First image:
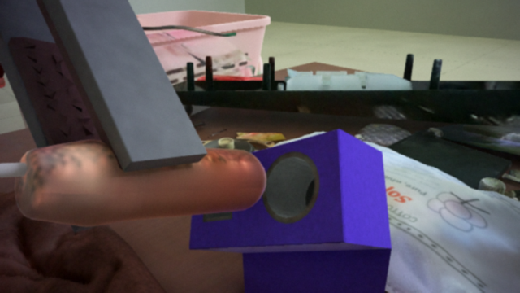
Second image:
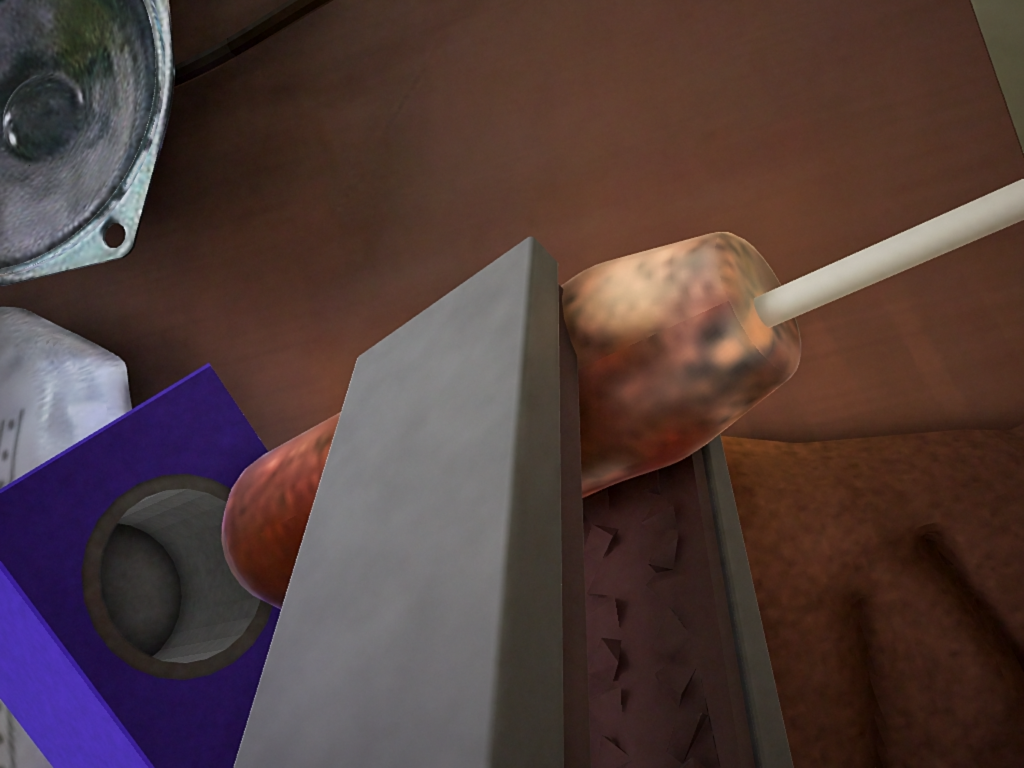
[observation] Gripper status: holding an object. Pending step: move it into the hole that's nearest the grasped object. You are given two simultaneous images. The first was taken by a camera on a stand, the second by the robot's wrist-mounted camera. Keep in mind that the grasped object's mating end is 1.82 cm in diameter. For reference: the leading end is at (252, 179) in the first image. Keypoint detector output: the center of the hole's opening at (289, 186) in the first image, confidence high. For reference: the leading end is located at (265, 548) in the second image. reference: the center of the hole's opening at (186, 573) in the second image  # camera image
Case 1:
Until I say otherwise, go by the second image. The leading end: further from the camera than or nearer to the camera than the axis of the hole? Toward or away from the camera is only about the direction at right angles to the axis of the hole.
Further
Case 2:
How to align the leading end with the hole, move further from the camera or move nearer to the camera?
Nearer
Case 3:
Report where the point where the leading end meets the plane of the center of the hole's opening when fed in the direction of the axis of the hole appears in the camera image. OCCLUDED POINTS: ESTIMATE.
(192, 570)
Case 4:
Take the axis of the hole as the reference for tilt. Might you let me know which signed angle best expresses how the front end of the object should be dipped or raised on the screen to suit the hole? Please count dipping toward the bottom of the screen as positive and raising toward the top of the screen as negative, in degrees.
-6°
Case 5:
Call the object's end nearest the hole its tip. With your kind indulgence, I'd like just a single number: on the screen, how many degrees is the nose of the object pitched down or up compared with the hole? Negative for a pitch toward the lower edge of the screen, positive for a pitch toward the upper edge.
-6°
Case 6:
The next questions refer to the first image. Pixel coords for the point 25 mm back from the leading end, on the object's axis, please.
(190, 181)
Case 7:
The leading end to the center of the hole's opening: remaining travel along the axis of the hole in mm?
18.3 mm
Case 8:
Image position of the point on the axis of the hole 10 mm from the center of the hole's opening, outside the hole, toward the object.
(270, 181)
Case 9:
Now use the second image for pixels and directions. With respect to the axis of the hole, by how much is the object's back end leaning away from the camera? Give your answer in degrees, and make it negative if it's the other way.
11
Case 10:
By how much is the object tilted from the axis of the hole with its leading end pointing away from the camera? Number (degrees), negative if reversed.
-11
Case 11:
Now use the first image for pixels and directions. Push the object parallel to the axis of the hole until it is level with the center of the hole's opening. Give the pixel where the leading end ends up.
(288, 189)
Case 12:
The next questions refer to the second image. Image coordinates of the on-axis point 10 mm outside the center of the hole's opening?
(223, 562)
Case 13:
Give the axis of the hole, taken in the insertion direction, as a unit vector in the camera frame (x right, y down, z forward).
[-0.67, 0.27, 0.69]
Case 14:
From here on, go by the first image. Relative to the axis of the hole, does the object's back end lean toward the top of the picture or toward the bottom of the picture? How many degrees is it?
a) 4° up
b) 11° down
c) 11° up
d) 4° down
b
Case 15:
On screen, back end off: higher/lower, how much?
Lower, 11°
